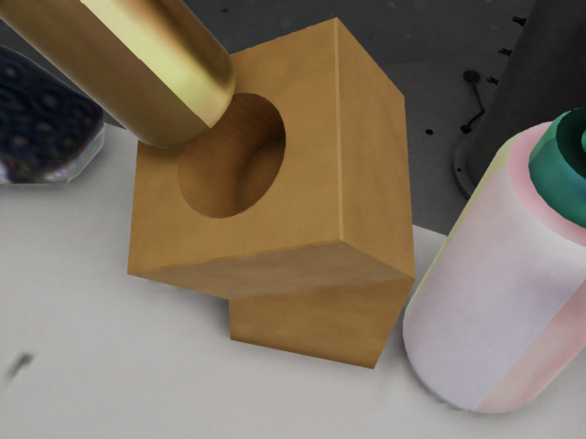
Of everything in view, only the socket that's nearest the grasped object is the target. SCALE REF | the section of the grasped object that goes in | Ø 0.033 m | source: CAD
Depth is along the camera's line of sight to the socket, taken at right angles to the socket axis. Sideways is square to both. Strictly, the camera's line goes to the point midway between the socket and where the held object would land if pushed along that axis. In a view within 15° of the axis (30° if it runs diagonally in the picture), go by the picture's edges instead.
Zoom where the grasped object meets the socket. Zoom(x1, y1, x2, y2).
zoom(30, 0, 370, 340)
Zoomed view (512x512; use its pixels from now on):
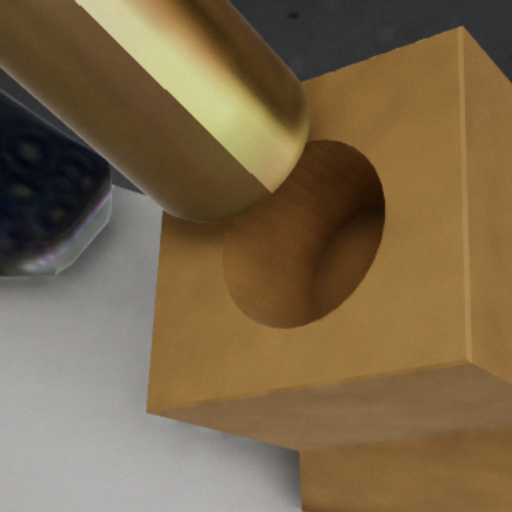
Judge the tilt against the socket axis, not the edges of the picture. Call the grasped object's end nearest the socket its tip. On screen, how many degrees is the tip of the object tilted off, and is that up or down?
10°, down
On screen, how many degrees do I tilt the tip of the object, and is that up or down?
10°, up
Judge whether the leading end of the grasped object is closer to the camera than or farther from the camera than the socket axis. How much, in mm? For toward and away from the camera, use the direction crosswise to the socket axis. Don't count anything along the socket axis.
Farther, 19 mm
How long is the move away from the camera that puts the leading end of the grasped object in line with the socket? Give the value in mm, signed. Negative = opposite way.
-19
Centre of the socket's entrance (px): [299, 232]
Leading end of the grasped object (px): [234, 148]
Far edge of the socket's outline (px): [240, 194]
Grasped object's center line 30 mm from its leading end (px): [121, 33]
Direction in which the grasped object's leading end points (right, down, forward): [0.43, 0.42, 0.80]
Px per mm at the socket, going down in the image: 5.8
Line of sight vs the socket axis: 43 deg
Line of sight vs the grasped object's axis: 52 deg
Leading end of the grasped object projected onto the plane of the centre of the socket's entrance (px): [254, 160]
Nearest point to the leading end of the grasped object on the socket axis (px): [279, 220]
